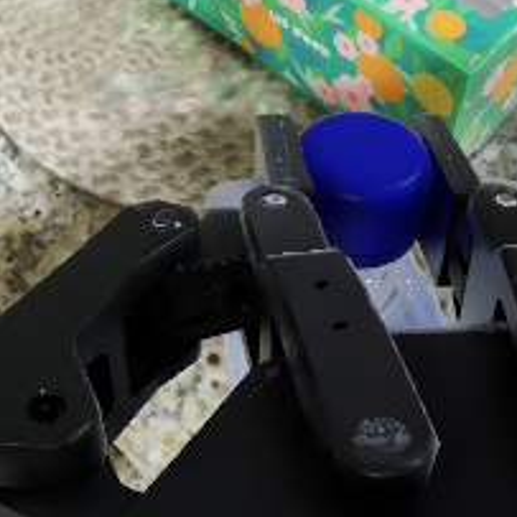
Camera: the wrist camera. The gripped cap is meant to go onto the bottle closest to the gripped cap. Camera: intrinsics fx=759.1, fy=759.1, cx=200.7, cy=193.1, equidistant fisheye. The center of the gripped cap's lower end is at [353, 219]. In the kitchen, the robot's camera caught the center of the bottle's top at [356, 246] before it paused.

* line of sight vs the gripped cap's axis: 45°
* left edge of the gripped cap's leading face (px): [288, 207]
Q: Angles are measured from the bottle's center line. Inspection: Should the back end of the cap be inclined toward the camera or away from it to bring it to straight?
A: The back end should be inclined 14° toward the camera.
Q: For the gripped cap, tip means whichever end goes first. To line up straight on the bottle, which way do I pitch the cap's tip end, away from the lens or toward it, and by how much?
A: Away from the lens, 14°
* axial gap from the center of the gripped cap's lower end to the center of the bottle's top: 11.6 mm
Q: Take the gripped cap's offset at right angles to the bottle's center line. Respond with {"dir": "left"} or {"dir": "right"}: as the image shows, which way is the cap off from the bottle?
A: {"dir": "left"}
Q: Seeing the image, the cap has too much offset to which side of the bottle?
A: The left
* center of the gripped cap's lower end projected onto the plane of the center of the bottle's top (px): [348, 245]
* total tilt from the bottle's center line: 14°
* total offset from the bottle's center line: 1.9 mm
